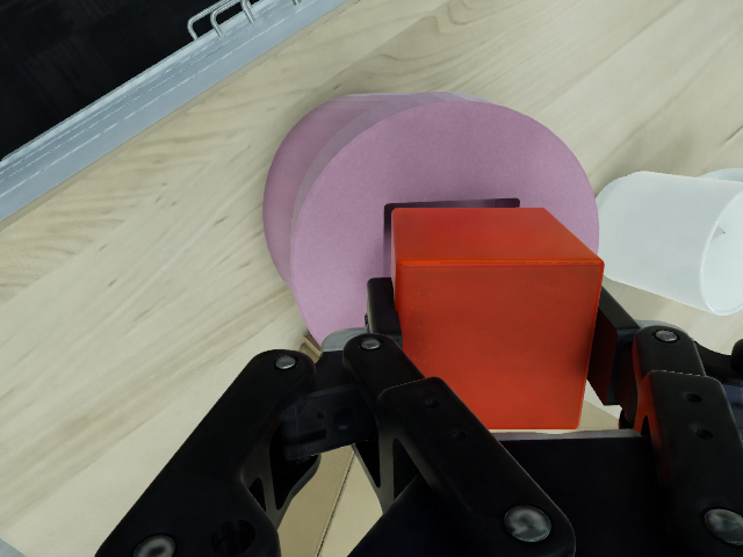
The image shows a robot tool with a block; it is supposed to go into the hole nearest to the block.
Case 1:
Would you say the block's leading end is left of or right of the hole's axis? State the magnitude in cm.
Left, 0.25 cm
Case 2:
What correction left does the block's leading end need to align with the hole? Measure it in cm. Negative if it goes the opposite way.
-0.25
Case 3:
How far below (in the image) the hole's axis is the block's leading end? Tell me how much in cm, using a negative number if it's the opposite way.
-0.71
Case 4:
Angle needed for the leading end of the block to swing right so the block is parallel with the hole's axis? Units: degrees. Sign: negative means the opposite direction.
-8
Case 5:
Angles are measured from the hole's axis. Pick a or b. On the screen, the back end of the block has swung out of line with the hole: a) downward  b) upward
b
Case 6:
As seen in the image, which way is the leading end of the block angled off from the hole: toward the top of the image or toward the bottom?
bottom
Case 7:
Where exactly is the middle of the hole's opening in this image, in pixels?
x=449, y=264
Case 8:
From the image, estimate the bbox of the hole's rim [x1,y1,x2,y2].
[382, 197, 520, 327]
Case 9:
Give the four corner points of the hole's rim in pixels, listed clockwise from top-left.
x=383, y=203, x=520, y=197, x=507, y=318, x=382, y=327
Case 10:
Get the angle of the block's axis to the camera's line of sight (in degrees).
23°
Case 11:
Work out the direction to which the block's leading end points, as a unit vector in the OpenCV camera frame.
[0.02, -0.37, 0.93]
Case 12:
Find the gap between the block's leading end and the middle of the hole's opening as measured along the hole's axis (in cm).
2.92 cm
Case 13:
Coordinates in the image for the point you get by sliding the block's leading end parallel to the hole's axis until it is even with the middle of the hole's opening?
x=444, y=248
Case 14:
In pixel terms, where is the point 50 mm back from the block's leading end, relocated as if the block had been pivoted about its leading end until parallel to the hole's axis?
x=516, y=353
